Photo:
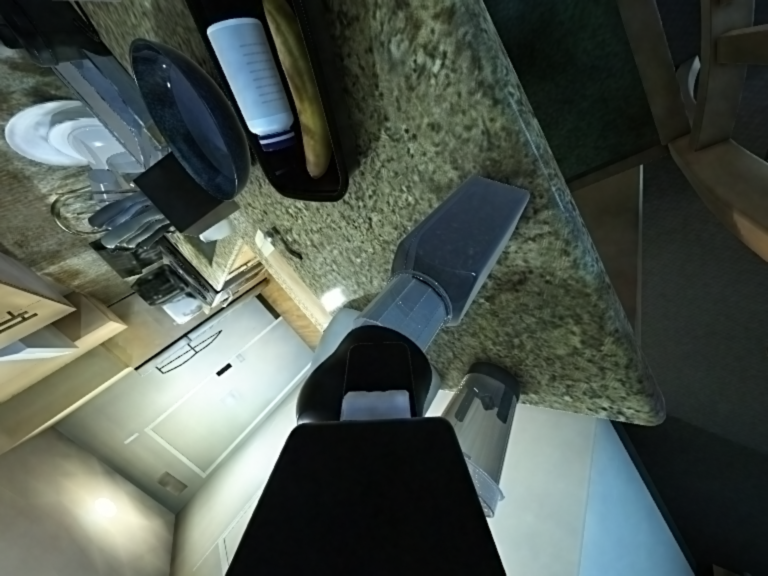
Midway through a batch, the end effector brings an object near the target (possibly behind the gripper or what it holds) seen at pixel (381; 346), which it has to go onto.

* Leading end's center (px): (384, 365)
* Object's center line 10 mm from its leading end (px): (375, 380)
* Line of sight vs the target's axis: 66 degrees
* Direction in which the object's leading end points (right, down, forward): [0.37, -0.45, 0.81]
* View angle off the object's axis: 50 degrees
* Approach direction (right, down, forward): [0.57, -0.60, 0.56]
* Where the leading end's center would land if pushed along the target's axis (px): (396, 349)
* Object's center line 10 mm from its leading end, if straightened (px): (371, 382)
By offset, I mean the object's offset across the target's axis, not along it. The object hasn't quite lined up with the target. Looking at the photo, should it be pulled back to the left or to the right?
It should be pulled back to the left.
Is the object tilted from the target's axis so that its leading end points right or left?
Left
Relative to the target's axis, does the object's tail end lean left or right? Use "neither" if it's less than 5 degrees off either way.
Right
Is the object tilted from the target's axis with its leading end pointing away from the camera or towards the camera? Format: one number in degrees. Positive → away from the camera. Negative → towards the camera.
19
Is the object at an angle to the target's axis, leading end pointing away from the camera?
Yes
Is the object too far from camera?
No
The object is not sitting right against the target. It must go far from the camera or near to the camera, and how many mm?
Far from the camera, by 8.6 mm.
